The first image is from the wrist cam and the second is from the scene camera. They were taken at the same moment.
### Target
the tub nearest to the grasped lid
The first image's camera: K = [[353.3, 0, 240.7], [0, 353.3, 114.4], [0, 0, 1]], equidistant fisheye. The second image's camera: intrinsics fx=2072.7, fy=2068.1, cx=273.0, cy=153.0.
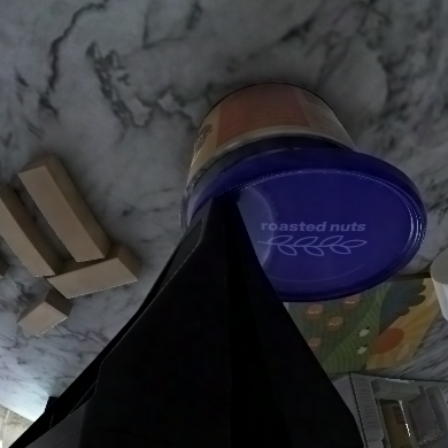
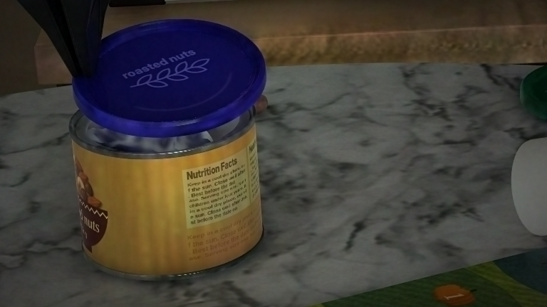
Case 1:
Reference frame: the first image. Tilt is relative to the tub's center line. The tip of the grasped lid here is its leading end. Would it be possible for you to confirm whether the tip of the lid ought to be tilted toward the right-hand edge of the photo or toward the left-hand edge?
It ought to be tilted toward the left-hand edge.
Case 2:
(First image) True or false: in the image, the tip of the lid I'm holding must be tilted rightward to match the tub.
False
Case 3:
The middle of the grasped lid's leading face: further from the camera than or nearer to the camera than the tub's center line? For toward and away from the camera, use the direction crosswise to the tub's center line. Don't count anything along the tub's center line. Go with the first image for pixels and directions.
nearer
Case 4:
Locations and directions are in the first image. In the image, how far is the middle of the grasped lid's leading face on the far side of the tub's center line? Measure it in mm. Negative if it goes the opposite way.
-4
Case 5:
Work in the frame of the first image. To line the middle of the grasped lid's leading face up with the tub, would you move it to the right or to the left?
left
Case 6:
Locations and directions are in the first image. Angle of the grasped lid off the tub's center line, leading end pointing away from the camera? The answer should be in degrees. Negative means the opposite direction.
-10
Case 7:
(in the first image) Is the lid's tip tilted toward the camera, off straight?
Yes.
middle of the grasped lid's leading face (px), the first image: (308, 236)
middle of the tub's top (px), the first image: (283, 226)
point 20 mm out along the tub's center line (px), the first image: (289, 261)
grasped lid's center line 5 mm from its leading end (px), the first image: (309, 247)
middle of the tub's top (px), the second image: (162, 116)
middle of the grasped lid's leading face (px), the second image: (169, 82)
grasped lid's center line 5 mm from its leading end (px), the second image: (168, 73)
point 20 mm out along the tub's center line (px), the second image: (158, 75)
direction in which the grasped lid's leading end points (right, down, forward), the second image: [0.05, 0.81, 0.59]
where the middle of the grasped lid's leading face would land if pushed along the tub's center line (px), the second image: (172, 109)
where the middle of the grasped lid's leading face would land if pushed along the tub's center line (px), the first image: (303, 215)
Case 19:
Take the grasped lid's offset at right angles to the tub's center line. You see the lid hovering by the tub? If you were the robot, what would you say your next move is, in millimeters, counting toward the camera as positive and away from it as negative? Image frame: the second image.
+8 mm
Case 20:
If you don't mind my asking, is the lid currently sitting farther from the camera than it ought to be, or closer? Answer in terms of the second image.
farther
